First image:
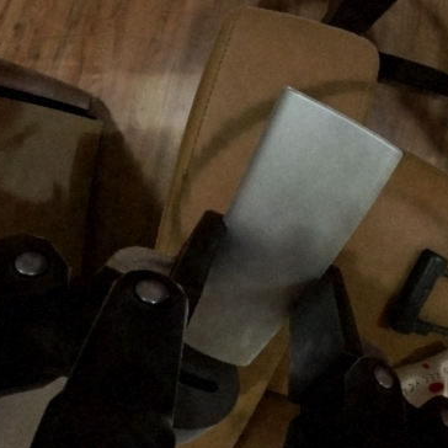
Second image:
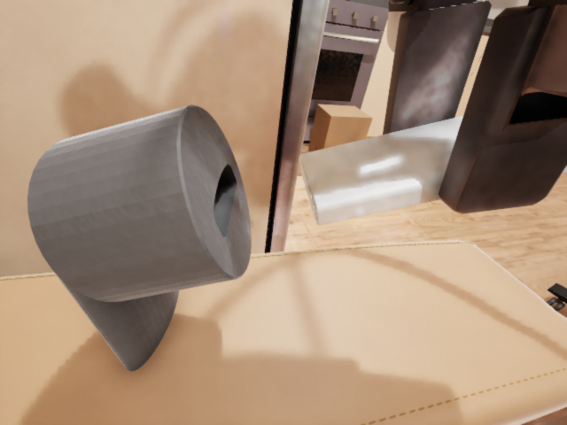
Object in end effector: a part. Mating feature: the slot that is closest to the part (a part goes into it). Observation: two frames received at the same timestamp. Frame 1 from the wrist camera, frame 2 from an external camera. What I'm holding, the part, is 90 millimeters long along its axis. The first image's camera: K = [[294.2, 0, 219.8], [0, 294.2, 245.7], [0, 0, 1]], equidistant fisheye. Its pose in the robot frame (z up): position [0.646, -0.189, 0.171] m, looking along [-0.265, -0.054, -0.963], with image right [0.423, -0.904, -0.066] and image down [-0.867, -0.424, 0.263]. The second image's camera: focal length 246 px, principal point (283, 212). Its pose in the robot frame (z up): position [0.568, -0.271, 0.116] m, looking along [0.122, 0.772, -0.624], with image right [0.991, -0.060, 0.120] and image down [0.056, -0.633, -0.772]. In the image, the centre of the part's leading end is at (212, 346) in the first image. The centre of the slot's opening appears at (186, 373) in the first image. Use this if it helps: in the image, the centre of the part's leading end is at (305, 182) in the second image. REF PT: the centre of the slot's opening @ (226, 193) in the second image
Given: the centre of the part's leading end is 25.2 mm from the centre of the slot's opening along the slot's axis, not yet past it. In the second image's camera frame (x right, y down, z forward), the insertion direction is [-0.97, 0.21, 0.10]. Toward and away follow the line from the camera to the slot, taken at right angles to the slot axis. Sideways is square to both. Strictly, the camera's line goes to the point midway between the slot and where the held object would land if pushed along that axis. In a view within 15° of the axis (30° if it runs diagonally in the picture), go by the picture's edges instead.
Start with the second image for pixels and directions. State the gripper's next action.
Swing the part's tail end 2° toward the viewer, pivoting on its leading end. Move the part 2 mm toward the top of the picture and 2 mm away from the viewer. Then guide it straight in.
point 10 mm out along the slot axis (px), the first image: (193, 363)
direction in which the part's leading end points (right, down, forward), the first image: [-0.35, 0.75, 0.56]
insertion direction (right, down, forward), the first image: [-0.38, 0.73, 0.58]
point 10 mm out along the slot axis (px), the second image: (256, 186)
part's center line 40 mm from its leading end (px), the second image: (440, 152)
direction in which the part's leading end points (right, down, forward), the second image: [-0.97, 0.22, 0.06]
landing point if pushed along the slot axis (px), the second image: (226, 200)
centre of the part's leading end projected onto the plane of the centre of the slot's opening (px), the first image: (192, 373)
